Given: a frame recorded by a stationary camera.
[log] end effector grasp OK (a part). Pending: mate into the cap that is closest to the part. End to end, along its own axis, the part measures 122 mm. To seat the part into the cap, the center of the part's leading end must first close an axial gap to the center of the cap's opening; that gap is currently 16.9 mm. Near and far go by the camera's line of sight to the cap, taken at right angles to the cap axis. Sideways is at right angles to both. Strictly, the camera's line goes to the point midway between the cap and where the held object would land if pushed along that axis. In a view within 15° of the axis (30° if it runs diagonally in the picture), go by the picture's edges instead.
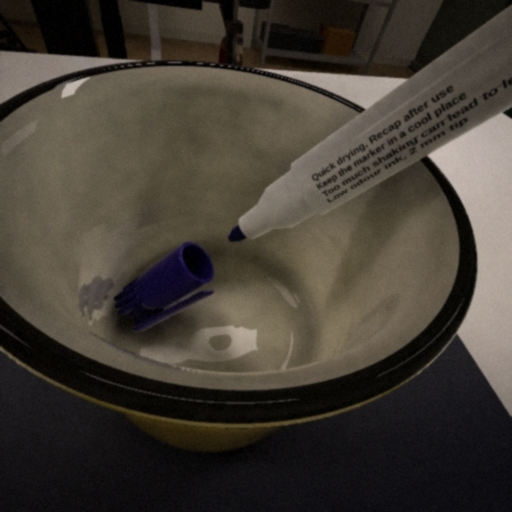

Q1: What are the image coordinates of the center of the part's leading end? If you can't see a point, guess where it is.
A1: (229, 239)

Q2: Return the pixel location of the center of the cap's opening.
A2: (197, 261)

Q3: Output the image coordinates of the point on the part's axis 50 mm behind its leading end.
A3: (394, 133)

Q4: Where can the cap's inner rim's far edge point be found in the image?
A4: (207, 255)

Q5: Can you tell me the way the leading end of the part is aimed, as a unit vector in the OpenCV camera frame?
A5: [-0.74, 0.42, 0.52]

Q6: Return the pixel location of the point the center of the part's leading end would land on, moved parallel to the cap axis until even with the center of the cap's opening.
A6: (191, 264)

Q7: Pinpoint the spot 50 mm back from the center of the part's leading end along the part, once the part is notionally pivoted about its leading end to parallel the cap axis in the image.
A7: (392, 132)

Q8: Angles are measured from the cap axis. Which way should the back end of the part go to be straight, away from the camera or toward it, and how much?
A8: Away from the camera, 6 degrees.

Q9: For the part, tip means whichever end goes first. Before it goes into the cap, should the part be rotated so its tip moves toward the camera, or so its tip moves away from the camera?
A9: It should be rotated so its tip moves toward the camera.

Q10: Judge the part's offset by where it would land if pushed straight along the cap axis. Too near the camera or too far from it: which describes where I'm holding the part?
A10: Too near the camera.

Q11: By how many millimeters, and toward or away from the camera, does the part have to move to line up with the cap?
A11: 4.0 mm away from the camera.
